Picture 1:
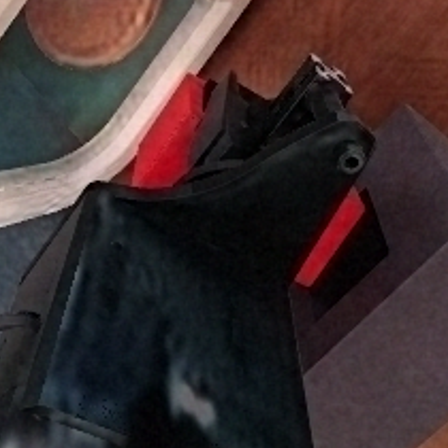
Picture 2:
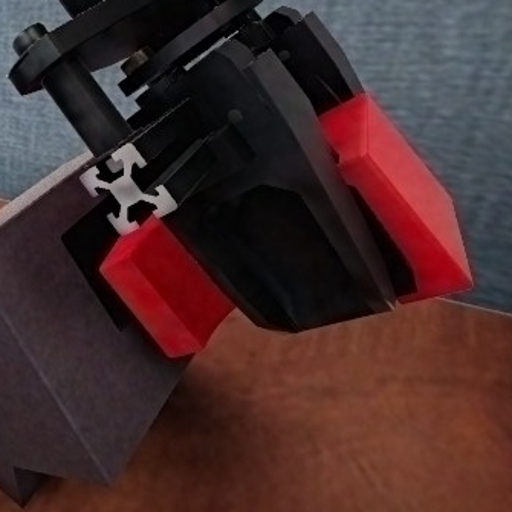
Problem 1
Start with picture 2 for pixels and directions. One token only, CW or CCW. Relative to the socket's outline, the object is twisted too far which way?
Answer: CCW
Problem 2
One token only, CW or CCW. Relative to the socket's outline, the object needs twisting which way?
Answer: CW
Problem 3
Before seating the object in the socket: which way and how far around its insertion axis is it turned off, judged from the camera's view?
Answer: counterclockwise 5.6°
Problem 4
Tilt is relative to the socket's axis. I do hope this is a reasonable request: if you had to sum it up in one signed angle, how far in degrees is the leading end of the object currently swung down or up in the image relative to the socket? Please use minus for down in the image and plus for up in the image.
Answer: -6.3°
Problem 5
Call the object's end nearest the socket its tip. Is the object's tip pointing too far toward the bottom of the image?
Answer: Yes
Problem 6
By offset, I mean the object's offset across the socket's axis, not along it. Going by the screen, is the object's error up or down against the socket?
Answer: The error is down on the screen.
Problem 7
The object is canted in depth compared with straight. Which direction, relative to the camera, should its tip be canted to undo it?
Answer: Away from the camera
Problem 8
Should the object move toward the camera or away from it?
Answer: toward
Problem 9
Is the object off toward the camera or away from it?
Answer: away
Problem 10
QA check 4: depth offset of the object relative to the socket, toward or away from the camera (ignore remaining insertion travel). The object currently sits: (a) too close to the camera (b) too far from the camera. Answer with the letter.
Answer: b
